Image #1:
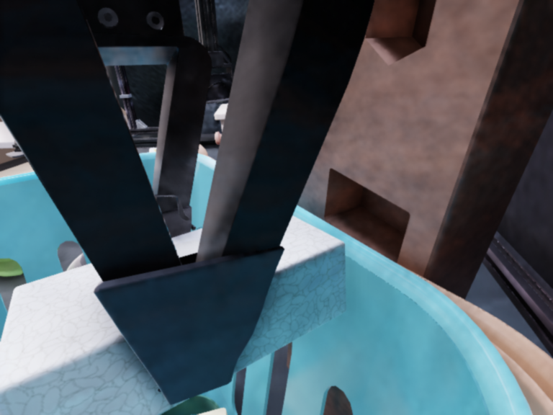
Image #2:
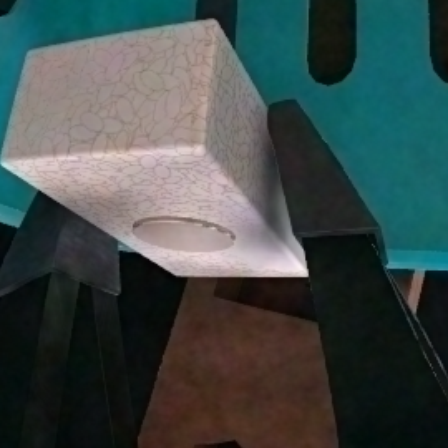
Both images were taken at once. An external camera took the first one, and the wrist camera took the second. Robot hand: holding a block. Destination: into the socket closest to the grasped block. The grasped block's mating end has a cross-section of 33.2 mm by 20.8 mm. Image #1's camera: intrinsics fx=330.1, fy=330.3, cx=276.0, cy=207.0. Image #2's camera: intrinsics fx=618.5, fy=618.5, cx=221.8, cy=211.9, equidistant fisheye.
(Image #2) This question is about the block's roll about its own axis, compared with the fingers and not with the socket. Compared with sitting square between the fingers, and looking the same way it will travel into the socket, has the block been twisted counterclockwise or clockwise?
clockwise
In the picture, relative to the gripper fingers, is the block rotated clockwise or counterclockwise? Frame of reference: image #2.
It's rotated clockwise.
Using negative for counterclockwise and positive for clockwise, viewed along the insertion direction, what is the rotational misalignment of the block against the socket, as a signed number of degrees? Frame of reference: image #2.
-12°
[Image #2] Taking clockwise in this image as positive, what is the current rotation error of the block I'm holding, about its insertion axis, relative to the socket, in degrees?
-12°
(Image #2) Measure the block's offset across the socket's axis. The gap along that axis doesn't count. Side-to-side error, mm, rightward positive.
-2.6 mm
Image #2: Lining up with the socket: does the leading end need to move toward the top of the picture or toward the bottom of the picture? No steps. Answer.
Down
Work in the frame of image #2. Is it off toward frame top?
Yes
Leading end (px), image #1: (307, 253)
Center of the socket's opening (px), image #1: (360, 216)
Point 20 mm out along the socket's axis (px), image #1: (311, 235)
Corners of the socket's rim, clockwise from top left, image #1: (329, 167), (410, 213), (394, 272), (323, 218)
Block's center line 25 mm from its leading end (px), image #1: (227, 286)
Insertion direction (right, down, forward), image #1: [0.85, -0.27, 0.46]
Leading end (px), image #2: (244, 235)
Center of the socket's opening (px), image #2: (280, 272)
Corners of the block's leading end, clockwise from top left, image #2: (184, 196), (315, 191), (310, 278), (175, 276)
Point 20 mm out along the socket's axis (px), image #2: (259, 252)
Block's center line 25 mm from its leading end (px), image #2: (207, 197)
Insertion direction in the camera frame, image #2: [0.33, 0.33, 0.88]
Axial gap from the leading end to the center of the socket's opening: 23.8 mm
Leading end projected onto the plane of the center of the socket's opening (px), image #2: (270, 260)
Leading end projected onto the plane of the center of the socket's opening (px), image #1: (366, 228)
